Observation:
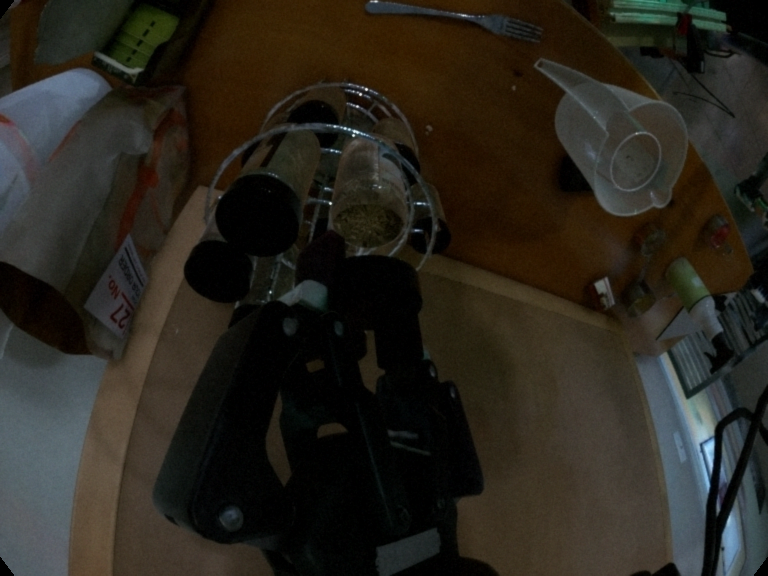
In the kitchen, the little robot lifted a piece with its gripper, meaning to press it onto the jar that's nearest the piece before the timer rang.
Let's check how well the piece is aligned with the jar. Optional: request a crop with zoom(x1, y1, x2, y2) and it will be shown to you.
zoom(240, 190, 430, 380)
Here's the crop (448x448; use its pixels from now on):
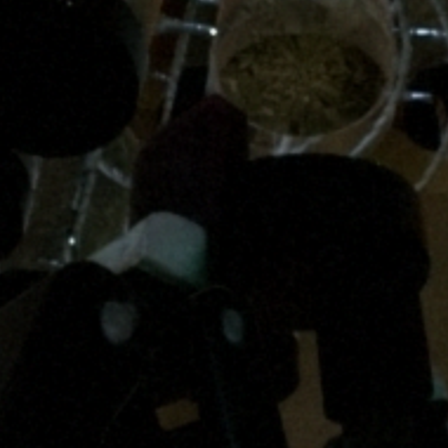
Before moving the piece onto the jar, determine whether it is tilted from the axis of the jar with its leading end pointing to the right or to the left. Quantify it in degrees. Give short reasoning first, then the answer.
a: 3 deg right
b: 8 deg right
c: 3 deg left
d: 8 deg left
Leading end at (301, 223)
10 mm back along its center line: (303, 272)
If it were straight, that would be at (301, 266)
The difference has a component of 2.9 px to the right
At about 5.71 px/mm, that's 2.9 / 5.71 = 0.5 mm
Its back end leans asin(0.5 / 10) = 3° that way, so its leading end points to the left
Answer: c
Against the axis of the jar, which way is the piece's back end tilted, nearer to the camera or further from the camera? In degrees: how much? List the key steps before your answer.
If it were straight, the piece would be seen about 48° from end-on
It's seen about 60° from end-on
Its back end leans 60 - 48 = 12° further from the camera, so its leading end points nearer to the camera
Answer: further, 12 deg
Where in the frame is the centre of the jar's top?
(303, 75)
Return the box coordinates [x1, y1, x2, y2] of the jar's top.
[220, 6, 385, 136]
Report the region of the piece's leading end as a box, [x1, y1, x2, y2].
[177, 151, 424, 278]
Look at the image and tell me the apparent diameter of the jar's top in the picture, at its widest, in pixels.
164 px
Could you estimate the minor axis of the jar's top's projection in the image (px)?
130 px
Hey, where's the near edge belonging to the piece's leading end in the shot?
(304, 151)
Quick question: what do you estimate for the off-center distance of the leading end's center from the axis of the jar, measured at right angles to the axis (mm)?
0.2 mm
